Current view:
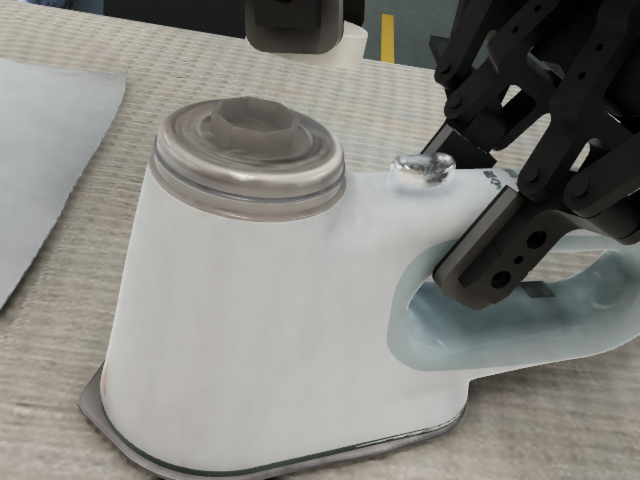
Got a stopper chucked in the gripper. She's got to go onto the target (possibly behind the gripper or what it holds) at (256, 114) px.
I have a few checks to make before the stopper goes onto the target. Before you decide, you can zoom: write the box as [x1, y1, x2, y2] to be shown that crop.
[210, 0, 480, 270]
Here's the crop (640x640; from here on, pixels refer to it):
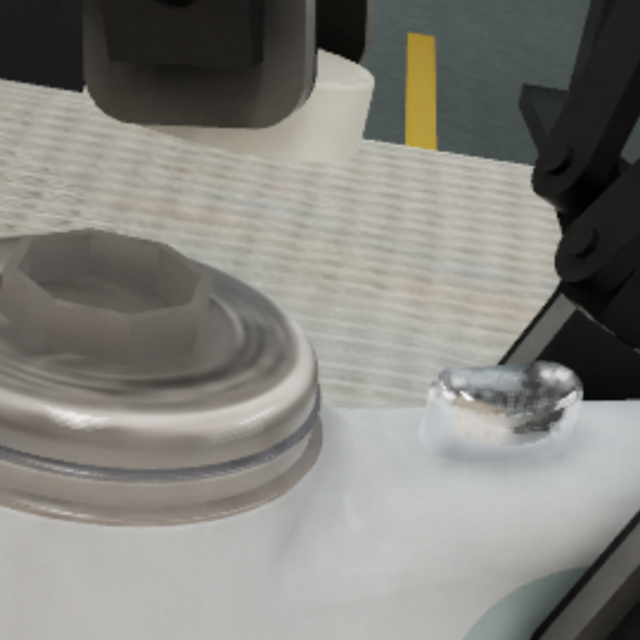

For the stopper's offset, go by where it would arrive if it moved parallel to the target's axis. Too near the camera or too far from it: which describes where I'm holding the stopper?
Too near the camera.

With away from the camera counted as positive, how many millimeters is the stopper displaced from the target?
-6.9 mm

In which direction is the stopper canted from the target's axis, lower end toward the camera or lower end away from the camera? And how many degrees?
toward, 9°

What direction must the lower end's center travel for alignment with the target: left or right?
left

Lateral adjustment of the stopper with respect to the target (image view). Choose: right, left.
Left

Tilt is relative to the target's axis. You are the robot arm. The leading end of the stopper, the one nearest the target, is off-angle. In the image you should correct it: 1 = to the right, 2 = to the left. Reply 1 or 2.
1

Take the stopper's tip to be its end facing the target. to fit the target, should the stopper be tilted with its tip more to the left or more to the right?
right
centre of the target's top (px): x=110, y=271
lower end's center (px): x=221, y=121
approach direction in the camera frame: [-0.17, 0.84, 0.52]
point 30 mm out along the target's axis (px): x=145, y=19
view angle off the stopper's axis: 80°
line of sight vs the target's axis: 66°
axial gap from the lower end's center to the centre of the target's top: 22.5 mm
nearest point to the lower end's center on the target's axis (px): x=135, y=85
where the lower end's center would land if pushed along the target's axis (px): x=191, y=310
